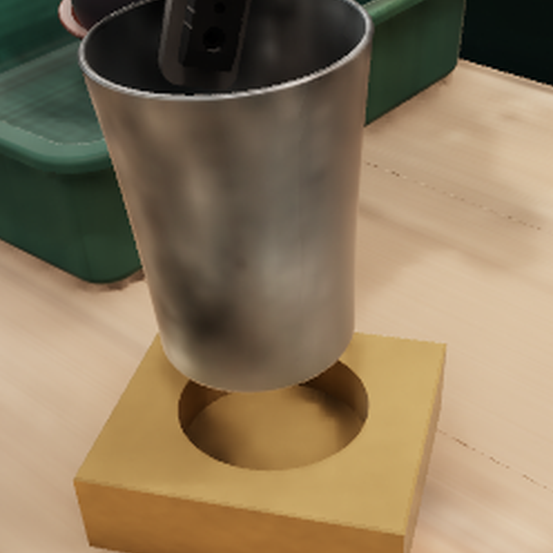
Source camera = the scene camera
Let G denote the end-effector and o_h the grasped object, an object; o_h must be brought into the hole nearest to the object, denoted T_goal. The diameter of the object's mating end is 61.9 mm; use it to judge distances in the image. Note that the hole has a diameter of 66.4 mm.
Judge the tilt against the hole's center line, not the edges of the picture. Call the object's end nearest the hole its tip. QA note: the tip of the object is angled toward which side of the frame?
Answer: Right

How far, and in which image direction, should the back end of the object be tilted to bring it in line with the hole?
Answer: 3° to the right

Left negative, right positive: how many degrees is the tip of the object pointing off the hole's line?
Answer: 3°

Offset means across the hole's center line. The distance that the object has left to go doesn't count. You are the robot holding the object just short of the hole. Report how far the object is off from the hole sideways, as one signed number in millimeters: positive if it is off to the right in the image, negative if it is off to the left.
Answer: -3 mm

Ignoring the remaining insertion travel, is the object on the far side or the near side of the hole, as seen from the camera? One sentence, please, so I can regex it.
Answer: It is on the near side.
